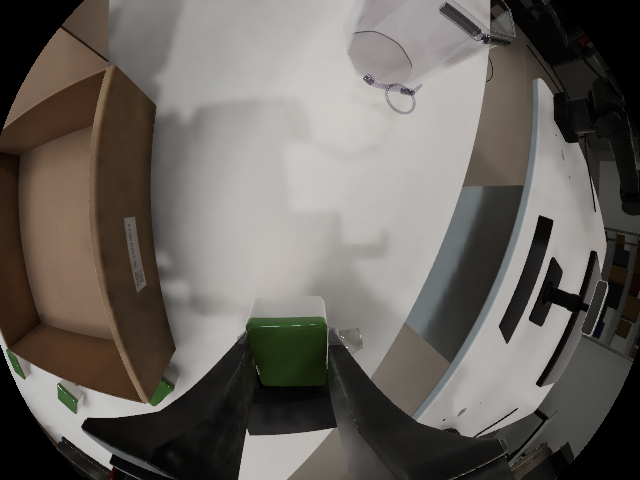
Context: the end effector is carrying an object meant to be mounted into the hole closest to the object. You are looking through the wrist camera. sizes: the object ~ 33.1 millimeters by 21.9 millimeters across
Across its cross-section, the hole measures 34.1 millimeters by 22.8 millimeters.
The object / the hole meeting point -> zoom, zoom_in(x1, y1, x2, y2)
zoom_in(200, 260, 380, 440)
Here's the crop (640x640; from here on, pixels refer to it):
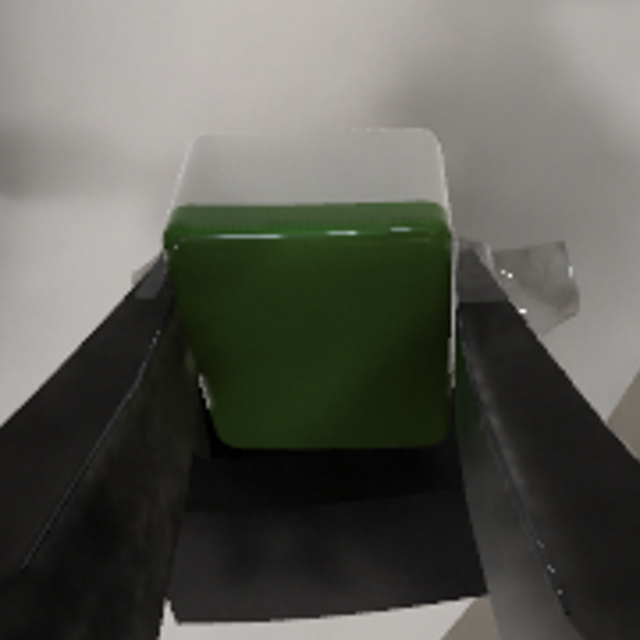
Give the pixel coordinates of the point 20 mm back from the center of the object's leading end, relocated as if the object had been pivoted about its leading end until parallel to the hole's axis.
(327, 293)
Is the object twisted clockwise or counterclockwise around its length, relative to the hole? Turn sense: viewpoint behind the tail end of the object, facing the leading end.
Clockwise
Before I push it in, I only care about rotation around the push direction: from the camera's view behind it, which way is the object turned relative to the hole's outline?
Clockwise
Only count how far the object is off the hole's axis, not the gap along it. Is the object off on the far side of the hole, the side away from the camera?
No
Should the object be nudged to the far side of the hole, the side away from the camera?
Yes
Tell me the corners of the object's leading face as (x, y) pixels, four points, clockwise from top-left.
(236, 346), (435, 342), (447, 449), (222, 452)
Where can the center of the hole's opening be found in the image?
(299, 405)
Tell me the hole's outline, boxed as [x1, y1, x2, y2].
[191, 354, 417, 459]
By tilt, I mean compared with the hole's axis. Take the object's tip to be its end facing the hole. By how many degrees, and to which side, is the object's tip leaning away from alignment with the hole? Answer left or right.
2 degrees, right
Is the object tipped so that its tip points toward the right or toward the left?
Its tip points toward the right.
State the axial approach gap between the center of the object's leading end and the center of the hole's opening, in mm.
7
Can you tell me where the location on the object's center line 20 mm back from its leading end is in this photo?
(322, 311)
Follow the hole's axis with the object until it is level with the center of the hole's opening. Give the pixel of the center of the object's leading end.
(337, 430)
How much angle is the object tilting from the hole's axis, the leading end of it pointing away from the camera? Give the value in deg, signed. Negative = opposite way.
11
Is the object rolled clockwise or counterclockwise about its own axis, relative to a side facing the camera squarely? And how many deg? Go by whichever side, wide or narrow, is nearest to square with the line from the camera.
7 deg clockwise
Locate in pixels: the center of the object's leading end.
(334, 397)
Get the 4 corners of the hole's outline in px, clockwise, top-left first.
(196, 367), (392, 354), (417, 442), (191, 459)
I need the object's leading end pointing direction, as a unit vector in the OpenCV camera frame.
[0.01, 0.94, 0.35]
